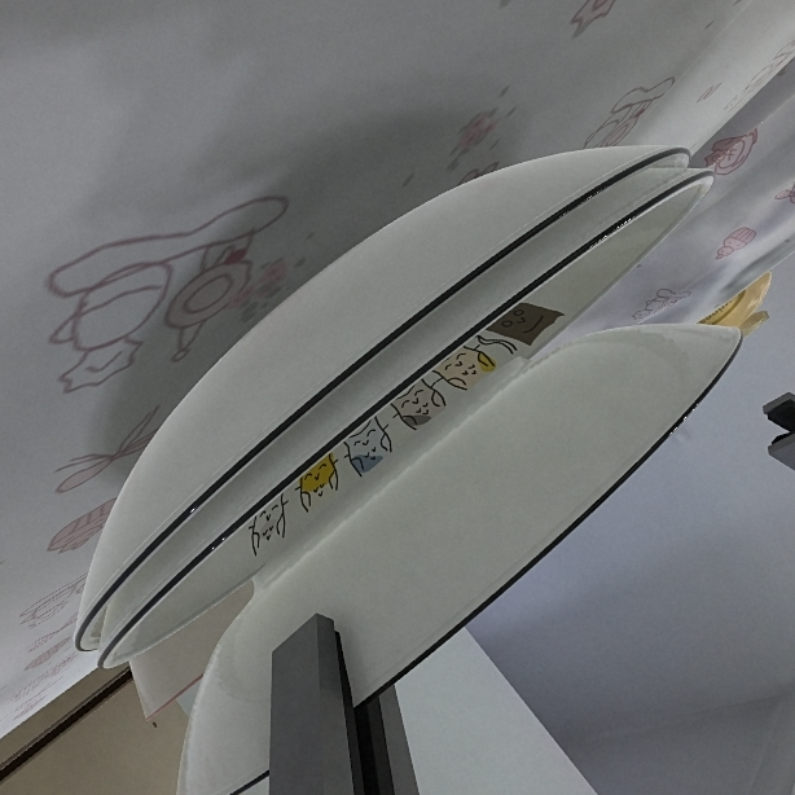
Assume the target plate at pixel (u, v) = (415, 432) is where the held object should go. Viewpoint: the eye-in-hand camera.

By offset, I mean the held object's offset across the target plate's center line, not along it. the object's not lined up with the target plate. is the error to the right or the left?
to the left
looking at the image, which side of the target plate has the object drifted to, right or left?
left
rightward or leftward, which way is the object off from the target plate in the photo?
leftward
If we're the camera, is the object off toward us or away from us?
away from us
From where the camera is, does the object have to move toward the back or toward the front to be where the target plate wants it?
front
